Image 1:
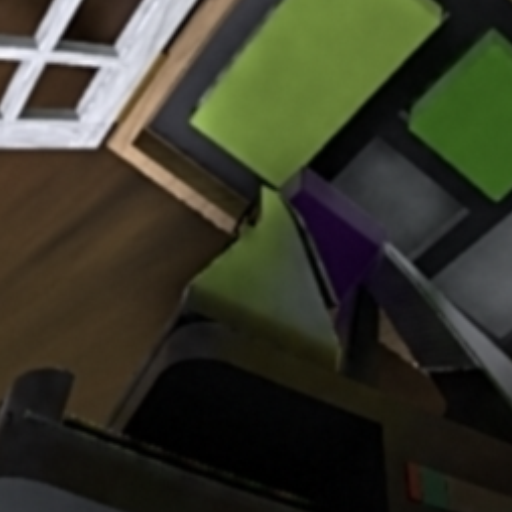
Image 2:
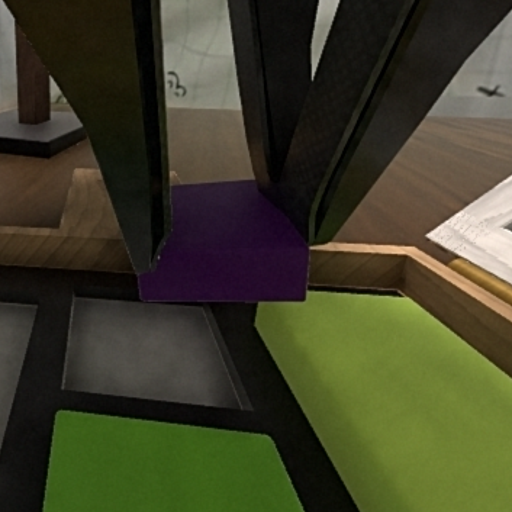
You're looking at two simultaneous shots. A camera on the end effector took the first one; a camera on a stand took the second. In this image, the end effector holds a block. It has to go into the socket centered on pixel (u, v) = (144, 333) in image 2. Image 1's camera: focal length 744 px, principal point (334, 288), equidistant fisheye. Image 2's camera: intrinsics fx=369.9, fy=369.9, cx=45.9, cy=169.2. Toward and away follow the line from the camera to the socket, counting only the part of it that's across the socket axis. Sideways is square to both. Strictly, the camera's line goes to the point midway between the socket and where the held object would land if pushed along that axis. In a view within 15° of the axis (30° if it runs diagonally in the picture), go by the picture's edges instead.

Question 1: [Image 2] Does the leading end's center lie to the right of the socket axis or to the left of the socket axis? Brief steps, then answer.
Leading end at (206, 257), socket at (144, 333)
Gap along the axis ≈ 11.7 mm
Pushed straight in, it lands at (200, 304)
Its miss has a component of 53.3 px right
Scale that way ≈ 5.19 px/mm
Offset = 53.3 / 5.19 = 10.3 mm
So: Right

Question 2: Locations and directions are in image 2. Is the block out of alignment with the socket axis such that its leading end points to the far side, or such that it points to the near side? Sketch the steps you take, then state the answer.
Leading end at (206, 257)
10 mm back along its center line: (204, 215)
If it were straight, that would be at (211, 213)
The difference has a component of 2.5 px to the near side
At about 1.9 px/mm, that's 2.5 / 1.9 = 1.3 mm
Its rear end leans asin(1.3 / 10) = 7° that way, so its leading end points to the far side
So: Far side

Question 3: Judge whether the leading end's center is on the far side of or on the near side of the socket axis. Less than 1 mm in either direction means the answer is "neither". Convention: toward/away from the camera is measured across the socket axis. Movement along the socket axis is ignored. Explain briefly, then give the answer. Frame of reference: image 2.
Image 2: leading end at (206, 257), socket at (144, 333)
Image 1: leading end at (307, 233), socket at (384, 212)
Let g be the gap along the axis, d the offset away from image 2's camera, and s the offset to the right in image 2
s ≈ 10.3 mm
In image 2 it looks 17.0 mm out along the axis: 0.77 g + 0.64 d - 0.05 s = 17.0
In image 1 it looks -16.7 mm across the axis (right is positive): -0.7 d - 0.71 s = -16.7
Solving: g = 11.6 mm, d = 13.4 mm
So: Far side

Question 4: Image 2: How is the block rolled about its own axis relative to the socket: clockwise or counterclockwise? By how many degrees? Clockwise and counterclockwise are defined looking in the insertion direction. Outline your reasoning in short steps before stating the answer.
Across its leading end, its midline runs from (139, 258) to (279, 255)
Matched to the socket, that would run from (139, 262) to (277, 252)
So it's rolled about 5° clockwise
So: 5° clockwise

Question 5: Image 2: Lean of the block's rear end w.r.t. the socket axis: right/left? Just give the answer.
Left

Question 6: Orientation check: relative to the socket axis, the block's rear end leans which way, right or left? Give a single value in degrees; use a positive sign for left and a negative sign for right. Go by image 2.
7

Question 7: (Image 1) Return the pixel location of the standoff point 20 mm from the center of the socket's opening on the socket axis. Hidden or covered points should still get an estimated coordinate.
(374, 260)

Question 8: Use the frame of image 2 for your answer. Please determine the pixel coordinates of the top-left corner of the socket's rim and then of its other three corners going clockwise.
(73, 284), (204, 293), (255, 411), (60, 389)

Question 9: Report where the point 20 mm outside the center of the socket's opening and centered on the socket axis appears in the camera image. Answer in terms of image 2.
(150, 242)

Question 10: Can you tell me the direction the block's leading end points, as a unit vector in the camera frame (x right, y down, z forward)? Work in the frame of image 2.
[0.18, 0.92, 0.35]

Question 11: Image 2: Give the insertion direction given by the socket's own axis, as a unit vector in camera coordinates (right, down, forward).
[0.02, 0.96, 0.29]

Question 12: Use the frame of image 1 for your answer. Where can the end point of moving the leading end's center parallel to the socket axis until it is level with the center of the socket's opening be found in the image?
(316, 207)

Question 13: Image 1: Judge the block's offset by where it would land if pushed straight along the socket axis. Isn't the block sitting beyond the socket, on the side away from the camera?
Yes
